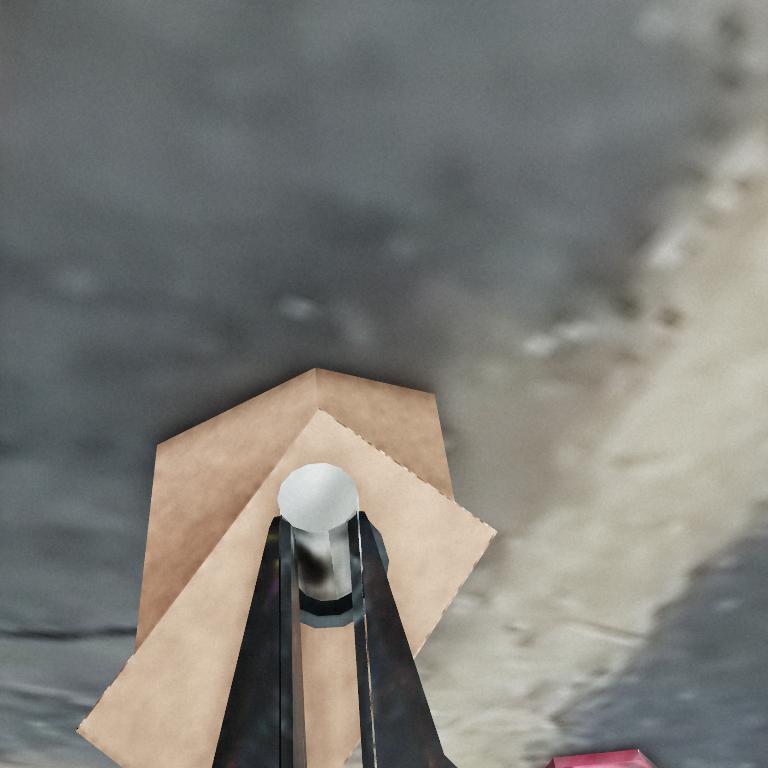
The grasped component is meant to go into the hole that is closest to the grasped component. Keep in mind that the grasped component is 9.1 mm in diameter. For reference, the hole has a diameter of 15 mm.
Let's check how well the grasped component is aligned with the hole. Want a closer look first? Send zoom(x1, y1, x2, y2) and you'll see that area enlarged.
zoom(220, 420, 490, 690)
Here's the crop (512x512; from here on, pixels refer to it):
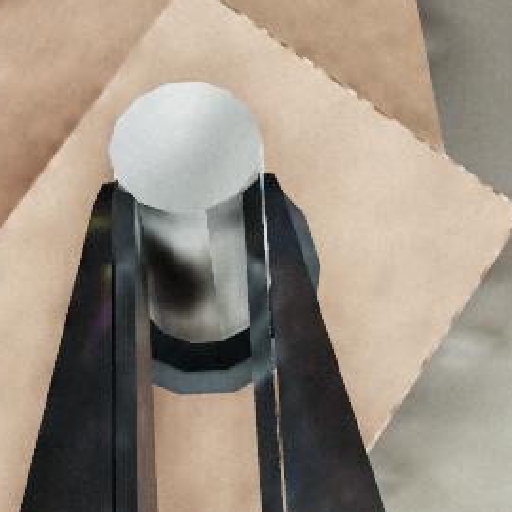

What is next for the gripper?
Tilt the grasped component's rear end 4° right and 21° down in the image, pivoting on its leading end. Shift the grasped component 2.2 mm up in the image. Then guide it straight in.

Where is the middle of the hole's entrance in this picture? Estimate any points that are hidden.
(201, 273)

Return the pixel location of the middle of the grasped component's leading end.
(204, 281)

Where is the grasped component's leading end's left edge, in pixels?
(137, 283)

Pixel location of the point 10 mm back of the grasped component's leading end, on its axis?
(194, 208)

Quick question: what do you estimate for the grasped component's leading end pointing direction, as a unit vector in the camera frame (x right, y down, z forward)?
[0.02, 0.62, 0.79]

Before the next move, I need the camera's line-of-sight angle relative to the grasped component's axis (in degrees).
27

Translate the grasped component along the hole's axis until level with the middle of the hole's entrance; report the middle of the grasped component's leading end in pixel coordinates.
(205, 302)

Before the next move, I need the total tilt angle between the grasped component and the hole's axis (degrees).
22
